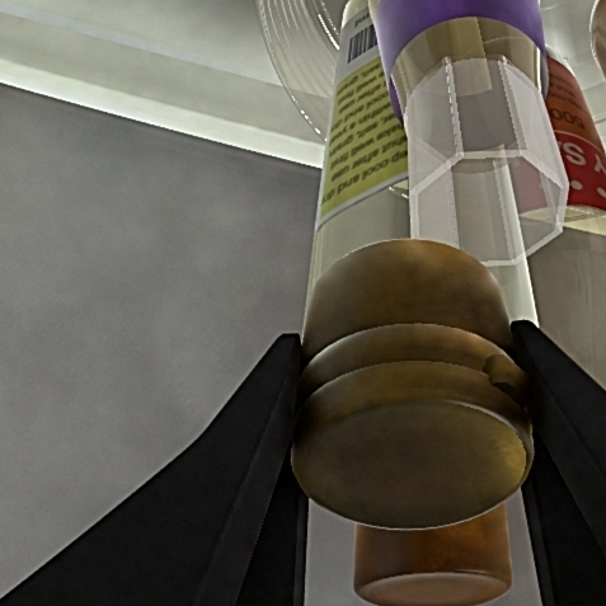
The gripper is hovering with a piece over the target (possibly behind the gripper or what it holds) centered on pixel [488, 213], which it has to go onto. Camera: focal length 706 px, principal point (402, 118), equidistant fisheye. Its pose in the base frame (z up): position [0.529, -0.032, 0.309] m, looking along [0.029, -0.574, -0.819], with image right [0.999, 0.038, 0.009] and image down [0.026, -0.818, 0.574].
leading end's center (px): (406, 316)
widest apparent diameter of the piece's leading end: 198 px
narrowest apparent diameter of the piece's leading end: 146 px
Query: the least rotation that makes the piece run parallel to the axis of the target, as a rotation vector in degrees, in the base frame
[9, -1, 0]
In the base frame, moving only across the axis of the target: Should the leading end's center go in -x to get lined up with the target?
no
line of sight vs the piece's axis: 42 degrees
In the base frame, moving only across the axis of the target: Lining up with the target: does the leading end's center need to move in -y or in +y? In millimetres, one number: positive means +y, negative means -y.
+14.9
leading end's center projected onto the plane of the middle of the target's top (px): (405, 272)
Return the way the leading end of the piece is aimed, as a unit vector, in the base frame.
[-0.01, -0.16, -0.99]
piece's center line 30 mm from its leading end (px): (412, 455)
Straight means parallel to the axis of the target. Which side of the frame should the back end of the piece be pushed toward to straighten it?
Left
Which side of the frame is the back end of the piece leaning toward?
Right
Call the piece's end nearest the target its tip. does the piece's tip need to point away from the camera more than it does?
no
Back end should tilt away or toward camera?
away
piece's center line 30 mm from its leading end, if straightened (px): (408, 473)
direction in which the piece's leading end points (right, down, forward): [-0.03, -0.43, 0.90]
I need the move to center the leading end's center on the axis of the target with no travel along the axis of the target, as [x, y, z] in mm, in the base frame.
[13.4, 14.9, 0.0]
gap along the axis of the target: 10.3 mm
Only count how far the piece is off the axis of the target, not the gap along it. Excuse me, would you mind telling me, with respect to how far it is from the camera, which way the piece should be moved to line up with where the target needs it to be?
Nearer the camera
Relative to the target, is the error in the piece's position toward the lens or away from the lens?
Away from the lens
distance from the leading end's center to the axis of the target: 20.1 mm
